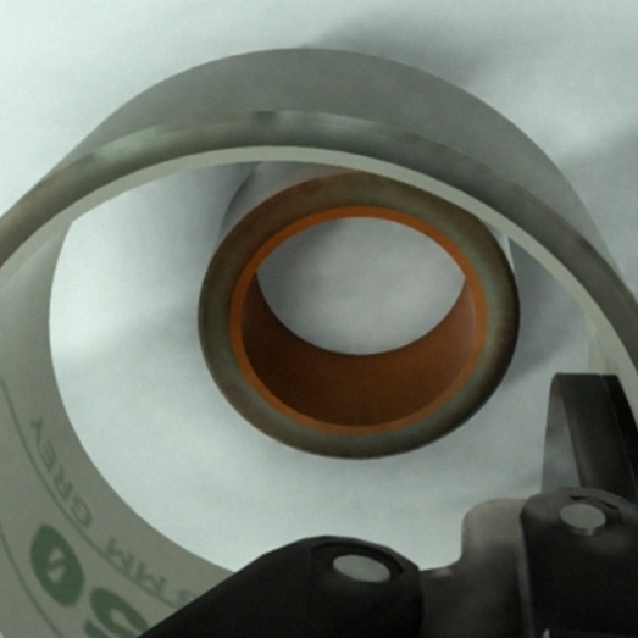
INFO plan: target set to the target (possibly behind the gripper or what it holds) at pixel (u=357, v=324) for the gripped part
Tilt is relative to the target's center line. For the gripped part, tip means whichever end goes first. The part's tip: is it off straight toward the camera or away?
Away, by 7°.
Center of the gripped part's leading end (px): [317, 351]
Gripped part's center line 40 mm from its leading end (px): [299, 472]
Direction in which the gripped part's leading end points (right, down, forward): [0.05, -0.29, 0.95]
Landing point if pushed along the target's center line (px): [320, 322]
